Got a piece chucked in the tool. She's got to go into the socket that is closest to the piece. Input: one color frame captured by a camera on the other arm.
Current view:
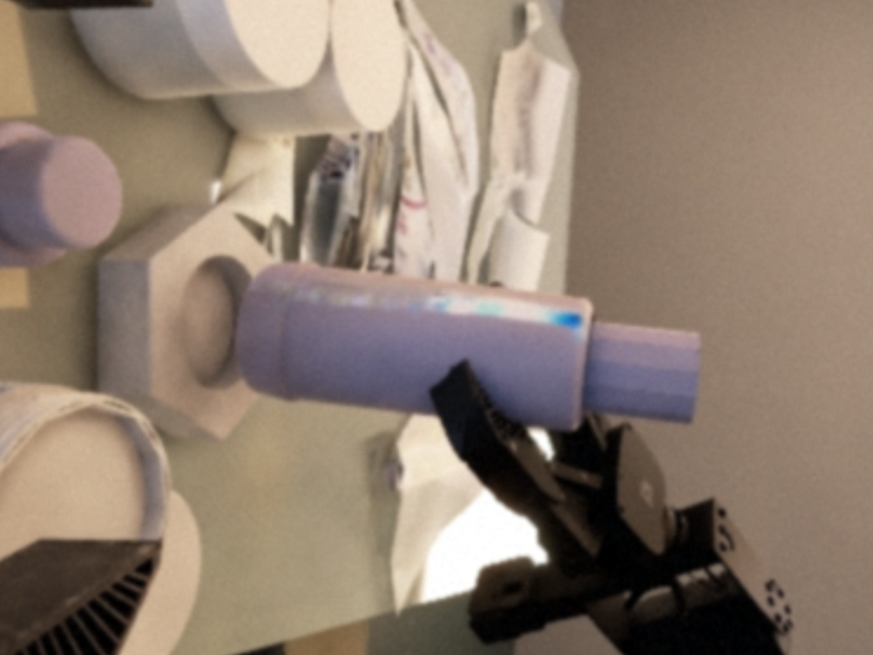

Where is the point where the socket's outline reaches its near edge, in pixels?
(177, 321)

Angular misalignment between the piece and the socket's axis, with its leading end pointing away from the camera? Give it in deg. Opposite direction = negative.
-9

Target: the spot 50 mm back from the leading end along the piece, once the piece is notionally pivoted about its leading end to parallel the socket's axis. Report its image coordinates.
(344, 329)

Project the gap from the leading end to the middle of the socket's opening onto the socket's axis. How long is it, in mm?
28.8 mm

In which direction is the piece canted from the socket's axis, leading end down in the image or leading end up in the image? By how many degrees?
Up, 5°

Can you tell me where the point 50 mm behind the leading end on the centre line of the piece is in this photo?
(349, 337)

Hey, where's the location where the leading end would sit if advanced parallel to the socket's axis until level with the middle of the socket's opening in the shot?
(219, 326)

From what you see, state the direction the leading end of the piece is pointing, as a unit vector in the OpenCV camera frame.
[-0.98, -0.10, 0.19]

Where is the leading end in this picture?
(263, 327)

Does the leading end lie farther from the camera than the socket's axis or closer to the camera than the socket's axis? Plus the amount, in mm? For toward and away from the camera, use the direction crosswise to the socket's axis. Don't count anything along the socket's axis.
Closer, 2.8 mm

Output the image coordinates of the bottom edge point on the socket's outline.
(219, 390)
